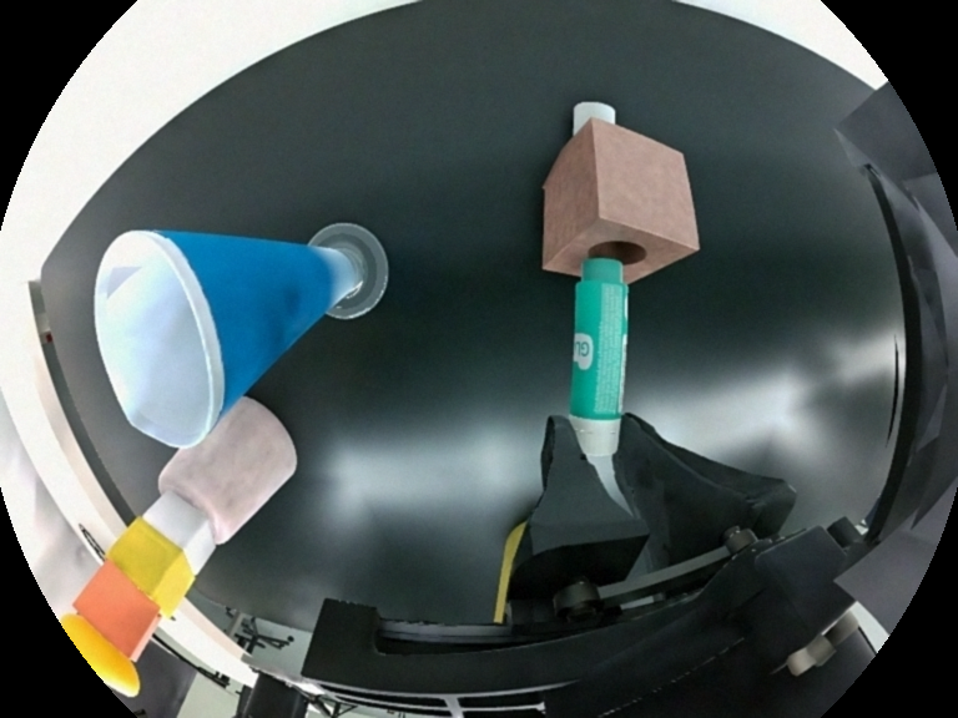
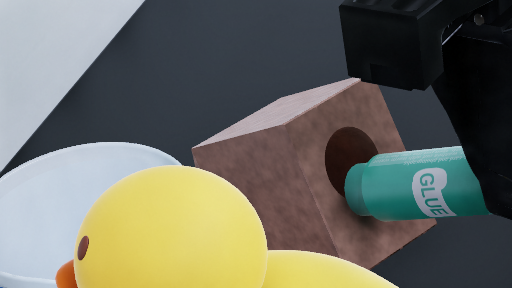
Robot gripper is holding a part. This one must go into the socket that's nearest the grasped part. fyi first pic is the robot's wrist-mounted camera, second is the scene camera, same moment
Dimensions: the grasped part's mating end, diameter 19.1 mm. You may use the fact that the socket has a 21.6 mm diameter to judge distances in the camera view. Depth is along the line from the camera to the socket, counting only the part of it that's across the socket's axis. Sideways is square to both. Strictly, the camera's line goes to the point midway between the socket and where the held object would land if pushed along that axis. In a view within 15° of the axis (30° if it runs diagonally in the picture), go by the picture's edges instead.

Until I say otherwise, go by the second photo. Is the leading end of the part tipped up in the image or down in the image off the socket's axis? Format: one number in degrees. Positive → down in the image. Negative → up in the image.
-6
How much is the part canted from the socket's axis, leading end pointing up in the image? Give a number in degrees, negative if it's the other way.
+6
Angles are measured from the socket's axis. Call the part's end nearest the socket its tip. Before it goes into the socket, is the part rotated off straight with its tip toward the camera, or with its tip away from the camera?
It's rotated with its tip toward the camera.
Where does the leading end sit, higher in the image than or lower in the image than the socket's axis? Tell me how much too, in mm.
Lower, 7.7 mm
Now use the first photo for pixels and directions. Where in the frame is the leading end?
(601, 263)
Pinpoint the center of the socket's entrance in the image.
(617, 254)
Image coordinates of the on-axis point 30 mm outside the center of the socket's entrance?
(617, 337)
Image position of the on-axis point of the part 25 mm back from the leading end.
(600, 331)
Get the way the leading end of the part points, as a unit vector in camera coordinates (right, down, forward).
[0.05, -1.00, -0.04]
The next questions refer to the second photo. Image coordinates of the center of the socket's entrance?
(353, 163)
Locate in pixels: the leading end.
(362, 189)
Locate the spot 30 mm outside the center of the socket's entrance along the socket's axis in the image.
(426, 146)
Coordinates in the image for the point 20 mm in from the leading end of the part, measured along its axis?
(416, 185)
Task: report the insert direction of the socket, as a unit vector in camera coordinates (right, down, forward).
[-0.63, 0.16, 0.76]
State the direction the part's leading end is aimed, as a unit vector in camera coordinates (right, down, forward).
[-0.71, 0.08, 0.70]
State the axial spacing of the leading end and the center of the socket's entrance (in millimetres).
1.8 mm
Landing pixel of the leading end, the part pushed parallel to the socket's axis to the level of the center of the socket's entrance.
(357, 190)
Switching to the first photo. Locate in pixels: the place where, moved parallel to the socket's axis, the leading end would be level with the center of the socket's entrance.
(601, 259)
